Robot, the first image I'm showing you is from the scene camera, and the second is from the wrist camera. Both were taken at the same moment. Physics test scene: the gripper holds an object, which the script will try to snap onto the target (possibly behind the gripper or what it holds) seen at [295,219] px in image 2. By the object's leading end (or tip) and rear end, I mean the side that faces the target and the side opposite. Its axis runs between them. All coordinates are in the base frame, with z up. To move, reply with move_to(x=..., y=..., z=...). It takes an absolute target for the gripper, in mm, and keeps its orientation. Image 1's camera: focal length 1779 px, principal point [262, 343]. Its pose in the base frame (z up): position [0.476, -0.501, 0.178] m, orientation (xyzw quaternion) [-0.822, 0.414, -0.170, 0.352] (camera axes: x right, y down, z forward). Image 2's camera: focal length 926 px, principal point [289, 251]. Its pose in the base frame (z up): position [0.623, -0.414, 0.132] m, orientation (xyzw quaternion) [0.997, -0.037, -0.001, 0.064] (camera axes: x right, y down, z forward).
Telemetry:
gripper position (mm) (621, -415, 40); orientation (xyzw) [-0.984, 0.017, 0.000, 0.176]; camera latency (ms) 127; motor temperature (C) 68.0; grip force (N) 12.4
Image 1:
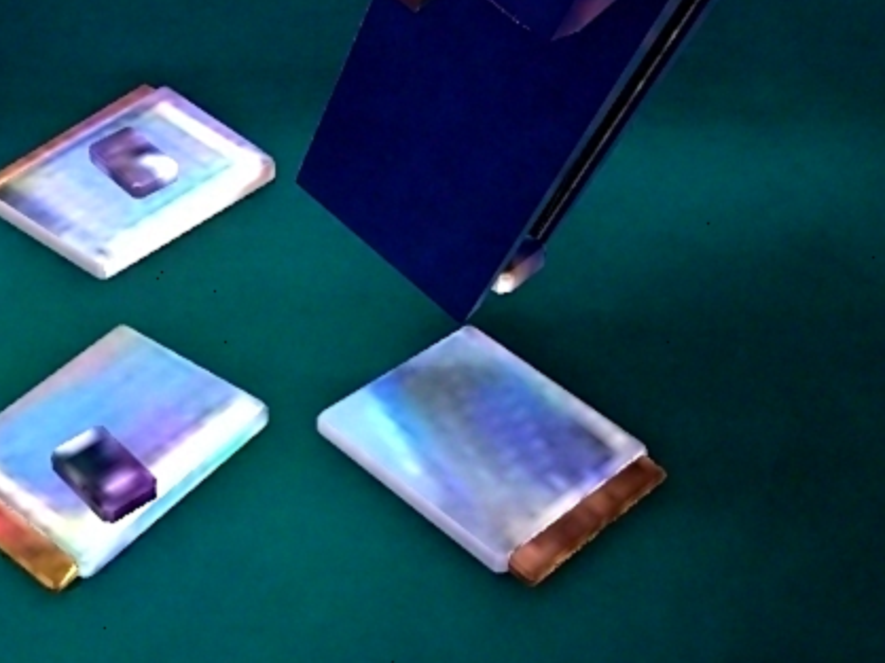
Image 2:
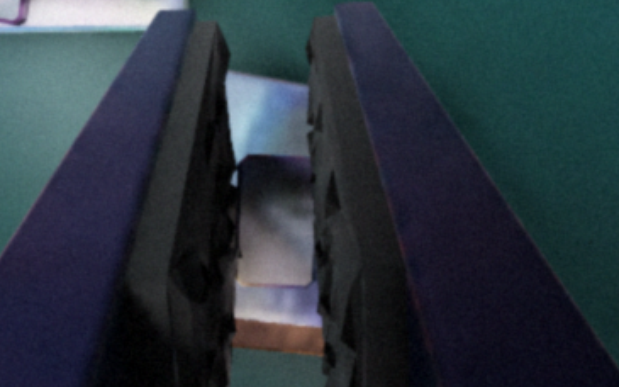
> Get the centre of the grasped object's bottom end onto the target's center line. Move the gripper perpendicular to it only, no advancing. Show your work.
Now at (621, -415, 40)
Move by (2, -3, 0)
x: 621 + 2 = 623
y: -415 - 3 = -418
z: 40 + 0 = 40
Answer: move_to(x=623, y=-418, z=40)
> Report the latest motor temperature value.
68.0 C
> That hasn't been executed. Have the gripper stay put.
move_to(x=621, y=-415, z=40)
